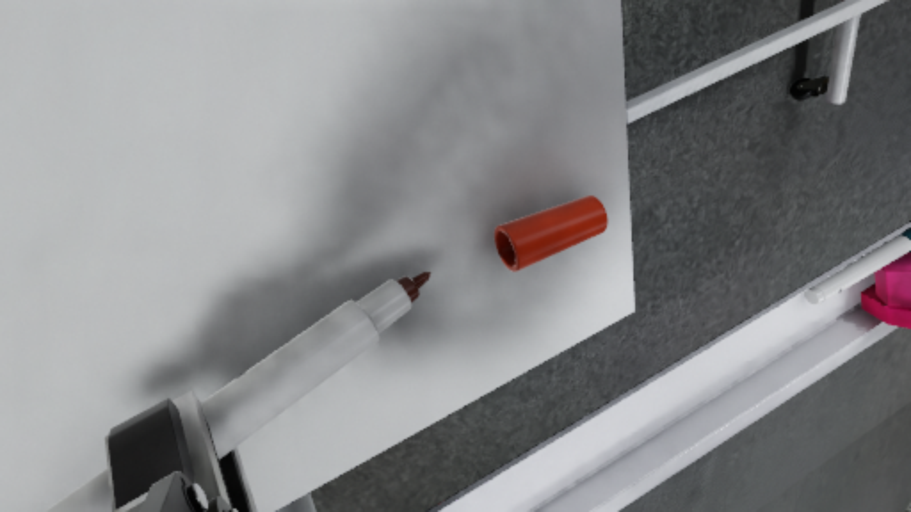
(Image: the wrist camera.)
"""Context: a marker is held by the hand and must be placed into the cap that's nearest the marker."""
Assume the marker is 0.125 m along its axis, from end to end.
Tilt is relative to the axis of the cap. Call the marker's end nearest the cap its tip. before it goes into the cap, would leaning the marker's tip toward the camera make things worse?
no
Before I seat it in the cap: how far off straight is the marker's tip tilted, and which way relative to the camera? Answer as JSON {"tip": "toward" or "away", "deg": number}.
{"tip": "away", "deg": 7}
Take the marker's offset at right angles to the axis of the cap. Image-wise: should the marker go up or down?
Down
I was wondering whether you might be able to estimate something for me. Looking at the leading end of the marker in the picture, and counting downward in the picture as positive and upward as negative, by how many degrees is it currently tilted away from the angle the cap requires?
-14°
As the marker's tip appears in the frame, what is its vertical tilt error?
Tip tilted up
